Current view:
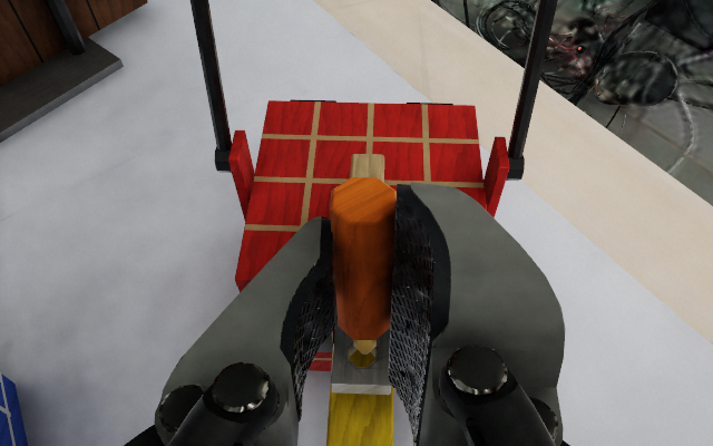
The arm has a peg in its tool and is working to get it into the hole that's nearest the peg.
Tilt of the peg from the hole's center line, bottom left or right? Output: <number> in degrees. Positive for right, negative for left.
0

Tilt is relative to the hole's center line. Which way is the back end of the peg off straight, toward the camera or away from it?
Away from the camera, by 6°.

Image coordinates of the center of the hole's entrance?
[362, 352]

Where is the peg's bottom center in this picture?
[365, 349]

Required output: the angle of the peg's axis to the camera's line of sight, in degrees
29°

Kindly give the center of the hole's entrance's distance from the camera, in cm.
16.4 cm

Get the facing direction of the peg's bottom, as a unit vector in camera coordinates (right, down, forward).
[0.02, 0.66, 0.75]

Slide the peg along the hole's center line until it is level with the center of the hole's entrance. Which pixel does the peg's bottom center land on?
[365, 352]

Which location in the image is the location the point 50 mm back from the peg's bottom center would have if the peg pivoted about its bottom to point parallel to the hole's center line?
[365, 247]

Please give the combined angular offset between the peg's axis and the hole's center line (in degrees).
6°
